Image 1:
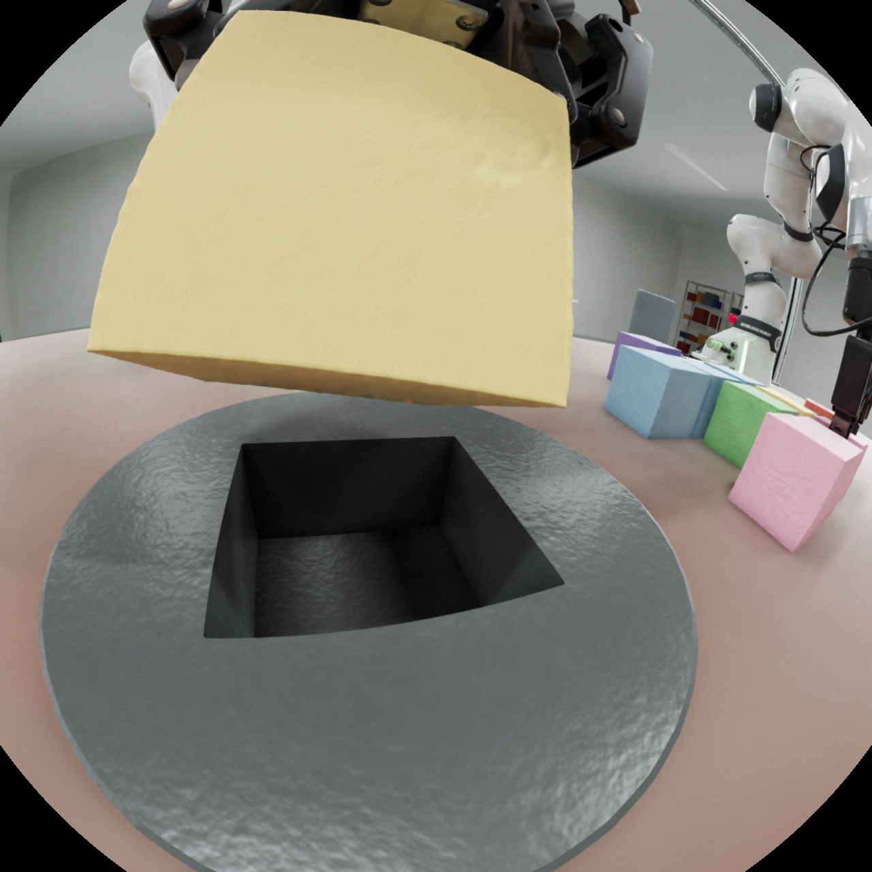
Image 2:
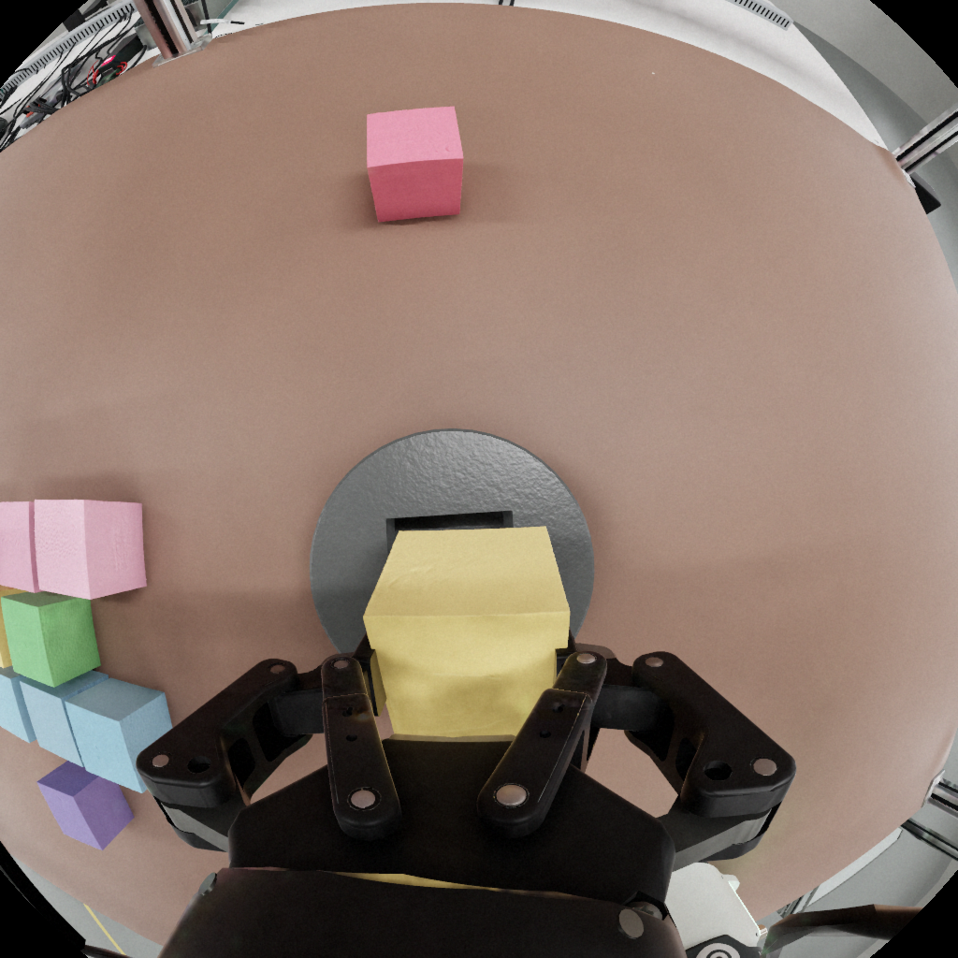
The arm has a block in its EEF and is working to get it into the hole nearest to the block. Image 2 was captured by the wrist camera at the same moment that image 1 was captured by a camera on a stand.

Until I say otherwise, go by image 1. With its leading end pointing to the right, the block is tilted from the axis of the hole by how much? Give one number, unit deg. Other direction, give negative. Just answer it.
-5
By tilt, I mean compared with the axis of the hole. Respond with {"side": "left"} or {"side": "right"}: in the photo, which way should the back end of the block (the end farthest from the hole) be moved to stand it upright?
{"side": "left"}
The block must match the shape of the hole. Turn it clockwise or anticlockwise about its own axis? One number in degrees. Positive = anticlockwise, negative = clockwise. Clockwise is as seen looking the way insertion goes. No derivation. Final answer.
0
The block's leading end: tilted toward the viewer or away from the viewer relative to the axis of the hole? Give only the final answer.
Toward
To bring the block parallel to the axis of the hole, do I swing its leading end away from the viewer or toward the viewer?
Away
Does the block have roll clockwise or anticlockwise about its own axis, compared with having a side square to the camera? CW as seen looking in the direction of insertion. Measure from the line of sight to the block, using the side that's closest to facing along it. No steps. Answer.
Anticlockwise
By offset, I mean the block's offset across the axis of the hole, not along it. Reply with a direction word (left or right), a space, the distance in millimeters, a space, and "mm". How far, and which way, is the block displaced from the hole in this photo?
left 9.5 mm
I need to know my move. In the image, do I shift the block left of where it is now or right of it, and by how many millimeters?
Right of it, 9.5 mm
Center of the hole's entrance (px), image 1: (368,505)
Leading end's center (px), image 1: (323,387)
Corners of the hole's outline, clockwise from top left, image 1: (241,443), (454,436), (568,584), (202,638)
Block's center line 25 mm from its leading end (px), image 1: (343,262)
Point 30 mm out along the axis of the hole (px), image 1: (375,373)
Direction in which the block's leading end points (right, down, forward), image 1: [-0.11, 0.99, 0.04]
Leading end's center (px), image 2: (475,588)
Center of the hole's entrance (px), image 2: (452,576)
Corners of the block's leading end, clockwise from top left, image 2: (397,530), (546,525), (543,636), (415,639)
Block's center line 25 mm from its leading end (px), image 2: (473,623)
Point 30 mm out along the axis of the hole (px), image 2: (454,587)
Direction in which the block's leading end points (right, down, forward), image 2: [0.03, -0.33, 0.94]
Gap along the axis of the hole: 26.6 mm
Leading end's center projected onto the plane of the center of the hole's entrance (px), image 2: (471,578)
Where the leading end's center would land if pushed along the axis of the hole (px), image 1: (325,503)
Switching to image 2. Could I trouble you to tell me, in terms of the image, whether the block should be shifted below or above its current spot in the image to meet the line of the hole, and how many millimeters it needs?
Above, 1.3 mm
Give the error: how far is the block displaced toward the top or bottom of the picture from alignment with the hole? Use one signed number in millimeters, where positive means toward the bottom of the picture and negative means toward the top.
+1.3 mm
